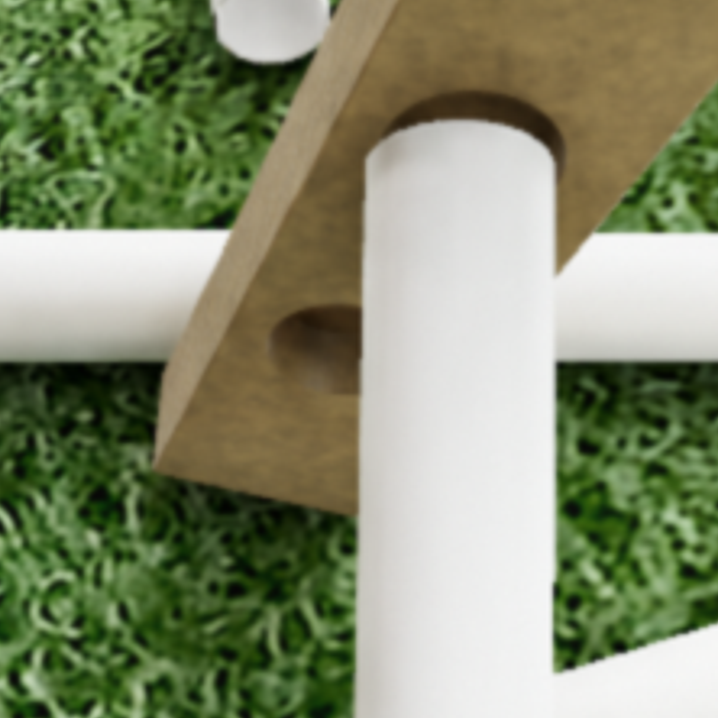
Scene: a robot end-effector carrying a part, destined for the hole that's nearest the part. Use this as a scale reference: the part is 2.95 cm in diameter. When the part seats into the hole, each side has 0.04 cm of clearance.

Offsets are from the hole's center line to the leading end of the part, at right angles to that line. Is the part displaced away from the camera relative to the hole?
No

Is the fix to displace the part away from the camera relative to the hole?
Yes

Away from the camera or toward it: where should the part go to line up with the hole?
Away from it

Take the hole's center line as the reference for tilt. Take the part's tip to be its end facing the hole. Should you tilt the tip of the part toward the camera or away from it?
away

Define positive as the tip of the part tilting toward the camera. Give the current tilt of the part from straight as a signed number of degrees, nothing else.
14

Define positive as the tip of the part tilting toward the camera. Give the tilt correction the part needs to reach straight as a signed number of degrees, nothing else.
-14

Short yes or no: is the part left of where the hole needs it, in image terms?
Yes
